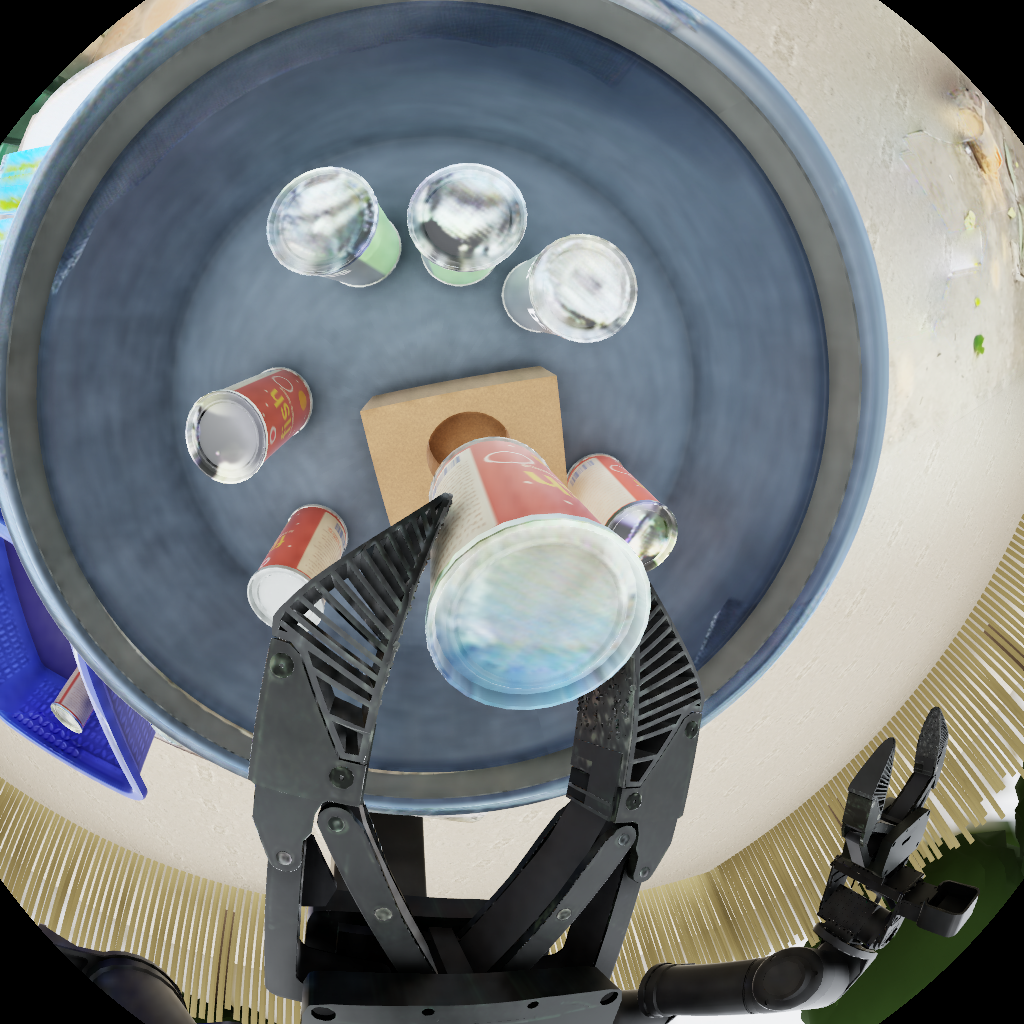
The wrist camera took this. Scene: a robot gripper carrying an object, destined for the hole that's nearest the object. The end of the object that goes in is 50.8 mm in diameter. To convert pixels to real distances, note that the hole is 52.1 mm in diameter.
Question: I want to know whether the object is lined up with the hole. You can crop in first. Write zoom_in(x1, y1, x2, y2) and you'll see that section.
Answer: zoom_in(250, 290, 790, 830)
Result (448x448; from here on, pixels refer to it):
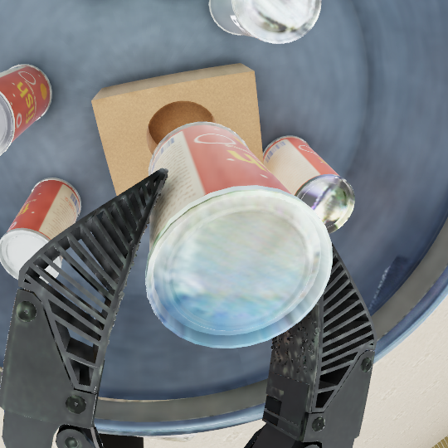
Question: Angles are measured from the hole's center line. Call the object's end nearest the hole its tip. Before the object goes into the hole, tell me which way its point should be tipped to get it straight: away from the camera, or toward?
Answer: Toward
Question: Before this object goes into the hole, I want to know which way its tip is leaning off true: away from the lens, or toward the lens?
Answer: Away from the lens
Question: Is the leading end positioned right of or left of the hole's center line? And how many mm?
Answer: right, 6.2 mm
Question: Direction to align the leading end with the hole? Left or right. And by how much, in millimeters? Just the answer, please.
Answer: left, 6.2 mm
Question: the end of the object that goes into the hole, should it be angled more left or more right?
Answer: right
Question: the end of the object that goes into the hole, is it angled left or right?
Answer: left
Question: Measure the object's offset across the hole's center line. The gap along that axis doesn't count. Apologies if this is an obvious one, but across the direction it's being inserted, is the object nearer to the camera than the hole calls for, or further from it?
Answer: nearer
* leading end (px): (201, 173)
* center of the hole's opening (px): (182, 136)
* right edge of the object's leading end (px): (252, 162)
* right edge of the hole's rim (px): (218, 128)
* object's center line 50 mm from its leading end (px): (219, 218)
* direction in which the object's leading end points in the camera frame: [-0.17, -0.34, 0.92]
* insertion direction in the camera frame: [-0.14, -0.44, 0.89]
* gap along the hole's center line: 89.0 mm
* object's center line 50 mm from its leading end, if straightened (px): (216, 231)
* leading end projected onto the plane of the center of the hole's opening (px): (188, 122)
